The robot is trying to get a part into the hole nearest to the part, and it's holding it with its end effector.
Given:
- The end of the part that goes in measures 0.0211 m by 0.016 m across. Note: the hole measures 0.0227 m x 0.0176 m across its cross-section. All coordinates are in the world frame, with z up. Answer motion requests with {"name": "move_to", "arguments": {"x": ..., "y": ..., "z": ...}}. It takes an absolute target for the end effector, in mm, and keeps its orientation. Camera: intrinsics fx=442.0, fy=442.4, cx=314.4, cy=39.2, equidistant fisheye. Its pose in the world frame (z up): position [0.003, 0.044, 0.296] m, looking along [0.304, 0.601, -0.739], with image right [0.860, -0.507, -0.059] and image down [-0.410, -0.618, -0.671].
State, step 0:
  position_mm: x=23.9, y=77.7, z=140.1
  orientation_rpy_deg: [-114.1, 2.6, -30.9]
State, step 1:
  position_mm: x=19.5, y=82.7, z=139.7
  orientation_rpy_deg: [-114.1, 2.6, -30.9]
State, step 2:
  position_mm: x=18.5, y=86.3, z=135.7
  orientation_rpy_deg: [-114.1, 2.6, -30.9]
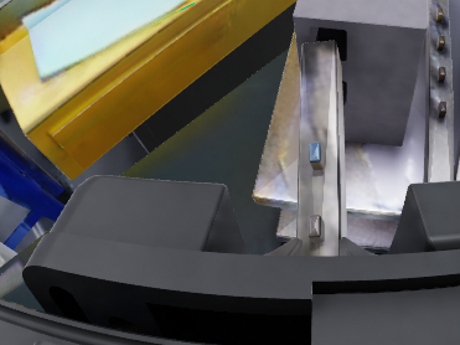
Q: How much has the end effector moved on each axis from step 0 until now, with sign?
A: x=-5.4, y=8.6, z=-4.4

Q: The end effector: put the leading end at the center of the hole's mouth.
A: {"name": "move_to", "arguments": {"x": 24.3, "y": 89.7, "z": 135.9}}
